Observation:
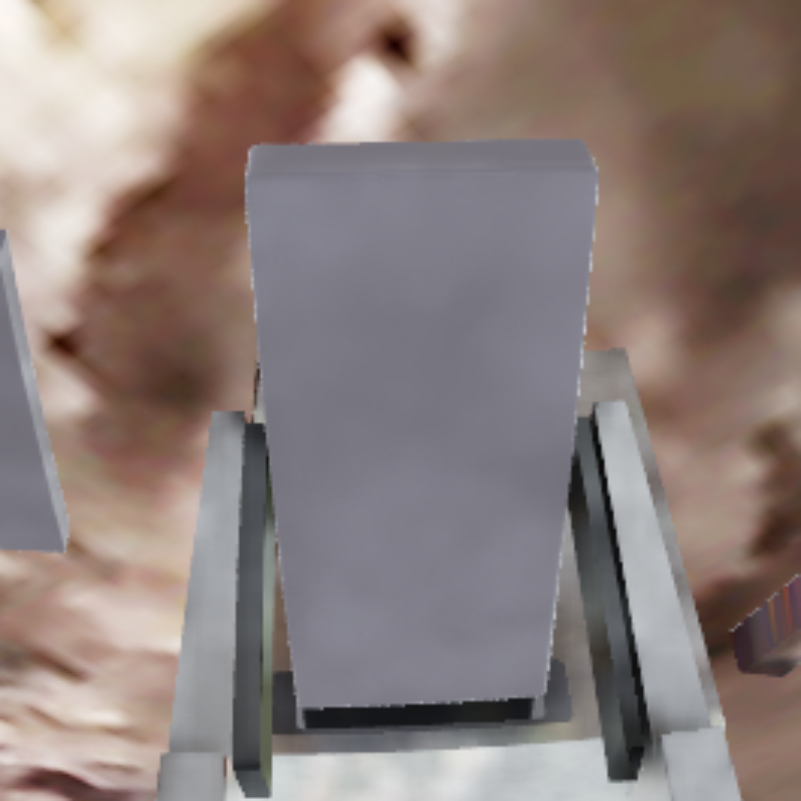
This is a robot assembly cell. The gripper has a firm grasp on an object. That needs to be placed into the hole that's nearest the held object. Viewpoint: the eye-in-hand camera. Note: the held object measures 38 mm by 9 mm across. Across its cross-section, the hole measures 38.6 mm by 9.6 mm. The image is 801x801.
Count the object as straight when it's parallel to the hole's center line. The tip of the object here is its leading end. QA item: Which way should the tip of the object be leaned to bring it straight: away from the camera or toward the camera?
The tip should be leaned 8° away from the camera.
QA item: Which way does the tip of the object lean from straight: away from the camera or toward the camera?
The tip leans 8° toward the camera.
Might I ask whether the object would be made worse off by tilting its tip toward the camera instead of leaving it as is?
Yes
